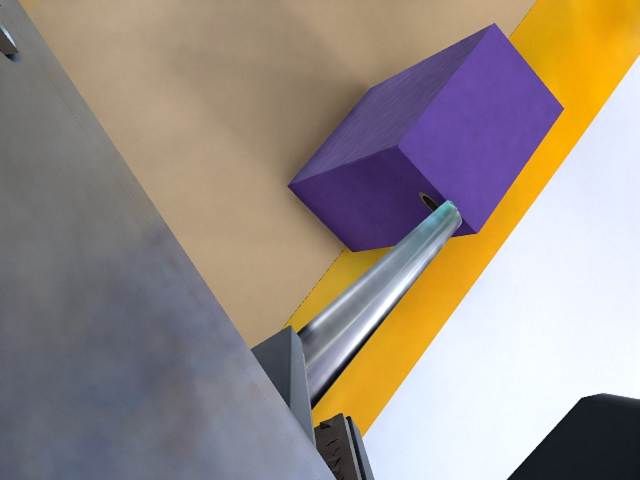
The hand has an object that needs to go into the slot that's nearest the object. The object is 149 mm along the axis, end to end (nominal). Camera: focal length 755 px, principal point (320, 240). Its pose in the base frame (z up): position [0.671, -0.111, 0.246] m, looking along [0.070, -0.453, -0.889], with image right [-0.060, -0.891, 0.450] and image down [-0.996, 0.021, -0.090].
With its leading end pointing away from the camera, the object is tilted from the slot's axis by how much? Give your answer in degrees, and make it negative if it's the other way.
19

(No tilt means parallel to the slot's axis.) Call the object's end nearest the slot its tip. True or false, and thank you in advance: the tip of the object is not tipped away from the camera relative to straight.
False

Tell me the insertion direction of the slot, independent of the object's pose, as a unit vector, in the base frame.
[0.72, -0.70, 0.00]

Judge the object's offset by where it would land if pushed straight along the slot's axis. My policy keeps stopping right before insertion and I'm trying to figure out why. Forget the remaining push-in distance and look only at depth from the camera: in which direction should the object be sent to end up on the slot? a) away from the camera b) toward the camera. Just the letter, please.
a

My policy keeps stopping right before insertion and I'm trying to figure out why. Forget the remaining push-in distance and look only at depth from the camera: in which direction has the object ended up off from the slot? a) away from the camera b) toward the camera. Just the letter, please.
b

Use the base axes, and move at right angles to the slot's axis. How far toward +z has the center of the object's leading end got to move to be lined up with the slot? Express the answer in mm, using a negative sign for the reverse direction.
-9.4

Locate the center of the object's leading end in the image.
(455, 210)

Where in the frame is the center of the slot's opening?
(437, 210)

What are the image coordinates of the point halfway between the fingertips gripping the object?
(271, 413)

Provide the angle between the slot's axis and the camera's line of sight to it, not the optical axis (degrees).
61°

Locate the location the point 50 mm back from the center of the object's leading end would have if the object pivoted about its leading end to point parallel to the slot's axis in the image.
(353, 352)

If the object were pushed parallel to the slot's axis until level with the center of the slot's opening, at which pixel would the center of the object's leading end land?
(457, 207)
